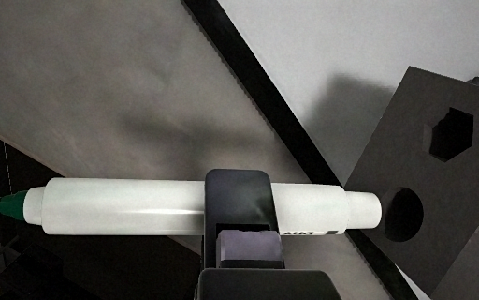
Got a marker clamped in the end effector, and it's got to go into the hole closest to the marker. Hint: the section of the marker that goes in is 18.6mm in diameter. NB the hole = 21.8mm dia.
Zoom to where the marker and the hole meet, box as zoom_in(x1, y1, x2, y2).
zoom_in(239, 60, 479, 300)
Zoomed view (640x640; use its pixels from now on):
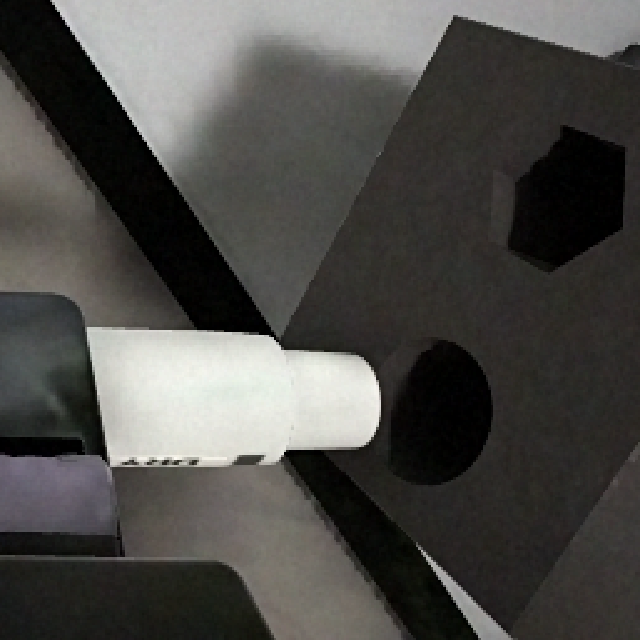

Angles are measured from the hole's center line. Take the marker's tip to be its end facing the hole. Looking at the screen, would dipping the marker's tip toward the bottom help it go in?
Yes

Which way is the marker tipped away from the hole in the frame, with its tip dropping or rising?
rising

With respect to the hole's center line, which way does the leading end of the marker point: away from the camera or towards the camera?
Towards
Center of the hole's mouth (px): (425, 410)
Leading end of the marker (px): (358, 400)
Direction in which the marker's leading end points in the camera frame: [0.99, 0.04, 0.16]
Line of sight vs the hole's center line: 39°
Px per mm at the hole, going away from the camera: 5.8
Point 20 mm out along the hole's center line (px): (328, 388)
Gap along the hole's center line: 14.1 mm
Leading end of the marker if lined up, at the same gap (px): (358, 395)
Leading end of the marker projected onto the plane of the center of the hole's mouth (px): (425, 416)
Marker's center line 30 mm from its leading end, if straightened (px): (194, 362)
